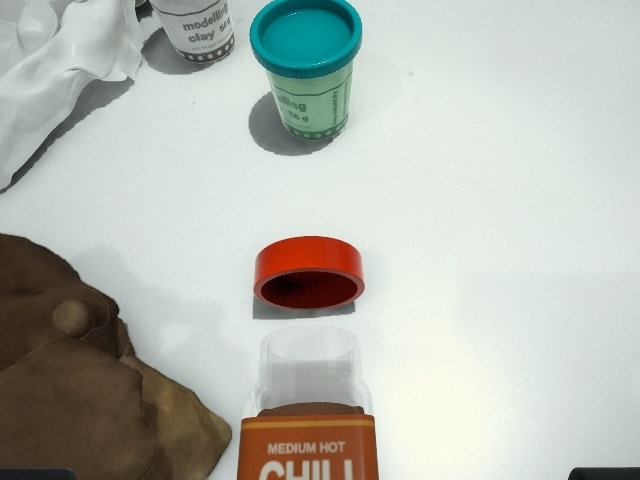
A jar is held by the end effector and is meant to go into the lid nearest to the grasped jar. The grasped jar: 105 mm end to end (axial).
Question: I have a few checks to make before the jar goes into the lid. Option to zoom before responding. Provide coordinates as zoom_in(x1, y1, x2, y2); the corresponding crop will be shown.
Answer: zoom_in(90, 130, 440, 480)
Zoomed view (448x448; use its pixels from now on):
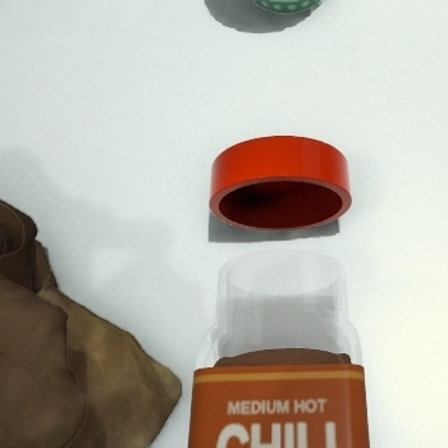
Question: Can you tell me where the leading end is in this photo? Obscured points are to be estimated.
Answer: (282, 274)
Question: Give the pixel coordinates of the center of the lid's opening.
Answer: (280, 206)
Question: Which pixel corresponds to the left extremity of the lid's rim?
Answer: (217, 207)
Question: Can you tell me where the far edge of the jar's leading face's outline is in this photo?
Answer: (282, 296)
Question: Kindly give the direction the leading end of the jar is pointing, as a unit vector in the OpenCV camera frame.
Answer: [-0.01, -0.83, 0.56]
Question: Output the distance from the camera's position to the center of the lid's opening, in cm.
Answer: 18.6 cm
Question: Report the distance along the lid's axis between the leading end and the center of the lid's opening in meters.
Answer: 0.021 m
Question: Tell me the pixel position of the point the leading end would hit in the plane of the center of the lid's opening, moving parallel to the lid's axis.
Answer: (281, 209)
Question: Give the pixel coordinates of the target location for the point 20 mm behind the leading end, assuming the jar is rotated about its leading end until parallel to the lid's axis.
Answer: (284, 344)
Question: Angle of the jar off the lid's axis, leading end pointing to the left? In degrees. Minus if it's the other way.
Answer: -1.2
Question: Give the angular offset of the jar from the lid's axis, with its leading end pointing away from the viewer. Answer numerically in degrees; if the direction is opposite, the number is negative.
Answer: 5.9
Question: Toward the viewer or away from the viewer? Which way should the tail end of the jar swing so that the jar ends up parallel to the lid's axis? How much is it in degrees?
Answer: 5.9° away
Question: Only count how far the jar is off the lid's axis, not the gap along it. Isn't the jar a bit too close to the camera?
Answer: No
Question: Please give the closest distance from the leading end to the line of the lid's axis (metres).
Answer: 0.003
